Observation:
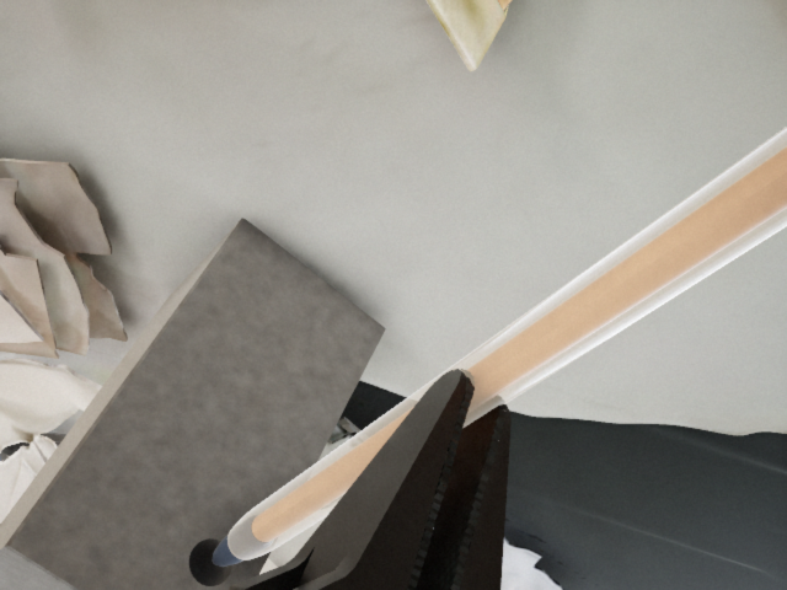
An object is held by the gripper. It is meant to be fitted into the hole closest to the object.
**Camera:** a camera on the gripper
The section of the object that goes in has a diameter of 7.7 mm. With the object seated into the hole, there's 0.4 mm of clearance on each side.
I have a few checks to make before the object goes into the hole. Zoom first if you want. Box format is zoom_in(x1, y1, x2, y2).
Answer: zoom_in(160, 420, 330, 590)
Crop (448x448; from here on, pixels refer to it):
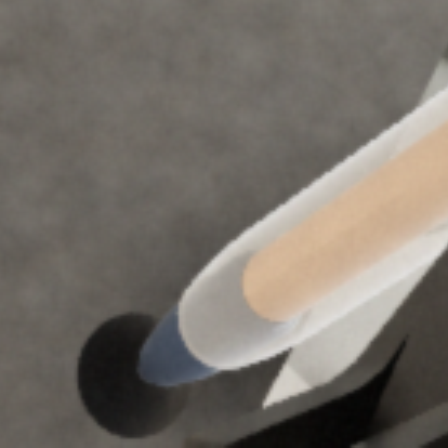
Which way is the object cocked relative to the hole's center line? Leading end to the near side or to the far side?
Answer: Near side
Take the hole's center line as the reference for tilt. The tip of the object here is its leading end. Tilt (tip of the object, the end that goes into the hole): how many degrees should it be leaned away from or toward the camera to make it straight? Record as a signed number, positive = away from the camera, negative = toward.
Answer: 5.6°
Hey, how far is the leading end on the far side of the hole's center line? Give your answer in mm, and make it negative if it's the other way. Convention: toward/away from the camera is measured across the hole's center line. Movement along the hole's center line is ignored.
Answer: -0.3
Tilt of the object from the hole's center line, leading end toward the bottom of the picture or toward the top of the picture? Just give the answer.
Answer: Down
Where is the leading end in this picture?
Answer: (148, 371)
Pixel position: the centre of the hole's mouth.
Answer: (135, 375)
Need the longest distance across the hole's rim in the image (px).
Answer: 126
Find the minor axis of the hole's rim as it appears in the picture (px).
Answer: 115
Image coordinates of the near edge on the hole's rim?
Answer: (80, 397)
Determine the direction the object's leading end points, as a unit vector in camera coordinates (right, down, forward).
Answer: [-0.57, 0.49, 0.66]
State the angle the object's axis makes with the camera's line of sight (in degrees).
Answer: 30.1
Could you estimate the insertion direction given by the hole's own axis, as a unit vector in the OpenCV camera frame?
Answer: [-0.54, 0.38, 0.75]
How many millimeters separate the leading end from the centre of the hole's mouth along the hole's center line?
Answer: 2.9 mm
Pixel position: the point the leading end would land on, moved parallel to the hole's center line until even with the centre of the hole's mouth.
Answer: (132, 377)
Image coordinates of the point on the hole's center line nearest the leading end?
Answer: (151, 368)
